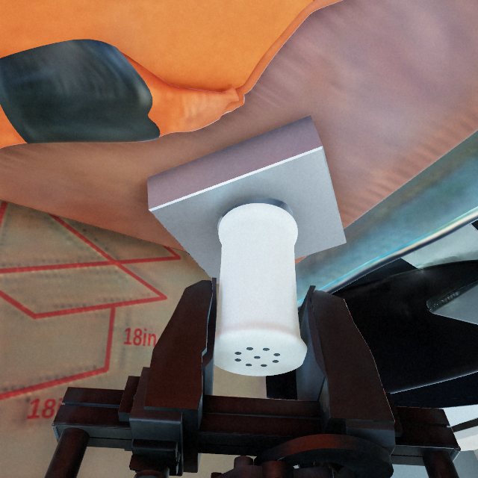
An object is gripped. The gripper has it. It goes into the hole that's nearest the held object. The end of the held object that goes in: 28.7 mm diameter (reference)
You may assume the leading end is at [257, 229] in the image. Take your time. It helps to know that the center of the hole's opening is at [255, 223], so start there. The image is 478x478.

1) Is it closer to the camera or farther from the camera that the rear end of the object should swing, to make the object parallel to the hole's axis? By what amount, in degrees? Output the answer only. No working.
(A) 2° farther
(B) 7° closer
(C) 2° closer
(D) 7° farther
D

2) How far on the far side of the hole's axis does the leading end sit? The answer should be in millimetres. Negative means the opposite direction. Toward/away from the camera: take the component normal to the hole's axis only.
-6

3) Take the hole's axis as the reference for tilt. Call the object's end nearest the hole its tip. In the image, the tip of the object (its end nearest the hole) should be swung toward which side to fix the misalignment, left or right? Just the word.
left

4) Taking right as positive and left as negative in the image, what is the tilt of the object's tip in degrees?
10°

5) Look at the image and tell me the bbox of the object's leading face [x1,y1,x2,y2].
[218, 201, 297, 253]

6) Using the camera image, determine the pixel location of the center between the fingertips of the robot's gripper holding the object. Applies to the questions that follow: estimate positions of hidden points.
[256, 306]

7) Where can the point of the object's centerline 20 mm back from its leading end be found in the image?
[257, 274]

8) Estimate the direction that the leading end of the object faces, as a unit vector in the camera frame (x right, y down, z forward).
[0.03, -0.77, 0.64]

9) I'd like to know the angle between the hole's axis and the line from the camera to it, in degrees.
54

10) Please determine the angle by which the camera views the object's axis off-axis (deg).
49

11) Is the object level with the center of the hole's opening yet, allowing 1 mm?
no

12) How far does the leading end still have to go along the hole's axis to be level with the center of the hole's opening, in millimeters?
8 mm

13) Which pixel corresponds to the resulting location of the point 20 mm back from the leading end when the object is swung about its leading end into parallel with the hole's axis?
[268, 276]

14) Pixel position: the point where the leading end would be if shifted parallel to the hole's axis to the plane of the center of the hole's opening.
[254, 213]
